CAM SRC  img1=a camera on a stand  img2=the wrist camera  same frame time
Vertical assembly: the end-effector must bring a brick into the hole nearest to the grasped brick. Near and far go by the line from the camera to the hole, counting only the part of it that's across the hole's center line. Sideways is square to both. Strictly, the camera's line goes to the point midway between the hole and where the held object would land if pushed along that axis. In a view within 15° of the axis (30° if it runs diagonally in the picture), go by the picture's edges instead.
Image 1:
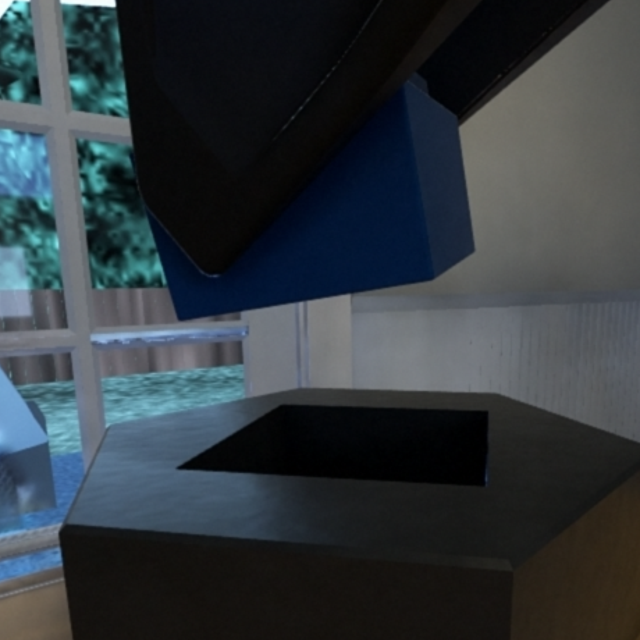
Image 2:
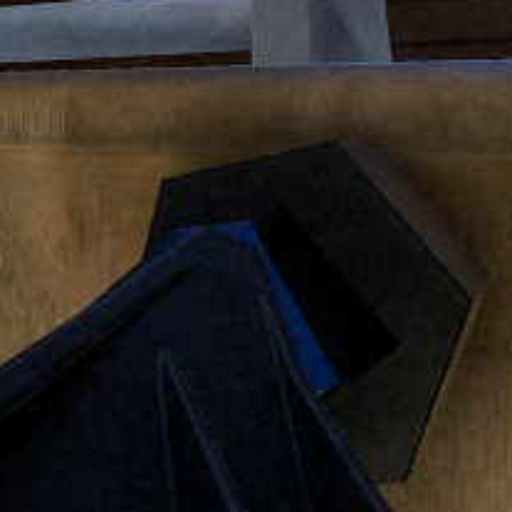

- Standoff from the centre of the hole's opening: 21.2 mm
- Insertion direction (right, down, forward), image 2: [0.39, -0.15, 0.91]
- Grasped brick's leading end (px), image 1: x=343, y=282
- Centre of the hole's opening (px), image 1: x=358, y=434
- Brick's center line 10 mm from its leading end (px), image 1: x=328, y=207

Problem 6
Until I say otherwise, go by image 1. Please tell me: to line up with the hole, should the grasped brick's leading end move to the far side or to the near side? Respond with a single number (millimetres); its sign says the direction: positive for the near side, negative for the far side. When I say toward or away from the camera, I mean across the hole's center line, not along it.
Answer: 1.7

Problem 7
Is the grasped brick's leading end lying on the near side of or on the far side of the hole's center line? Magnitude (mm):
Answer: Far side, 1.7 mm
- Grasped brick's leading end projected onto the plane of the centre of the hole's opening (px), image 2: x=276, y=315
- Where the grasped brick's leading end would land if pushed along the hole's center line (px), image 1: x=346, y=431

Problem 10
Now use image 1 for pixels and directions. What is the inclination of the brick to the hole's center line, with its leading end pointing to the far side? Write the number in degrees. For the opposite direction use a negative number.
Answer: 4

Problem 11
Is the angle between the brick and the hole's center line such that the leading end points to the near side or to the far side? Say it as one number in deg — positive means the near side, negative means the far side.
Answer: -4

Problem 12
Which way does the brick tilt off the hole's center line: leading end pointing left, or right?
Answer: Right
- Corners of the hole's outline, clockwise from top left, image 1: x=173, y=469, x=282, y=403, x=488, y=410, x=488, y=487
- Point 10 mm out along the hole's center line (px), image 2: x=258, y=339
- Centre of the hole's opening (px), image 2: x=278, y=326
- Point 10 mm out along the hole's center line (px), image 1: x=357, y=365
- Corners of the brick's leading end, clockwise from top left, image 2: x=140, y=306, x=250, y=219, x=339, y=382, x=214, y=455

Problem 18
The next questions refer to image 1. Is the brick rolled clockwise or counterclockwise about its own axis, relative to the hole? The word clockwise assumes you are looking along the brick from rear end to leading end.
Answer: Clockwise
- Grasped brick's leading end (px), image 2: x=232, y=341

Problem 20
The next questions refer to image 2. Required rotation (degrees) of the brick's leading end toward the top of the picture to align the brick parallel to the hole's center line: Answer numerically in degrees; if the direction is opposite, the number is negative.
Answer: 8

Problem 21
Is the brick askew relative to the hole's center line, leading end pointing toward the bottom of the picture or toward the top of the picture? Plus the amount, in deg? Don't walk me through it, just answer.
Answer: Down, 8°
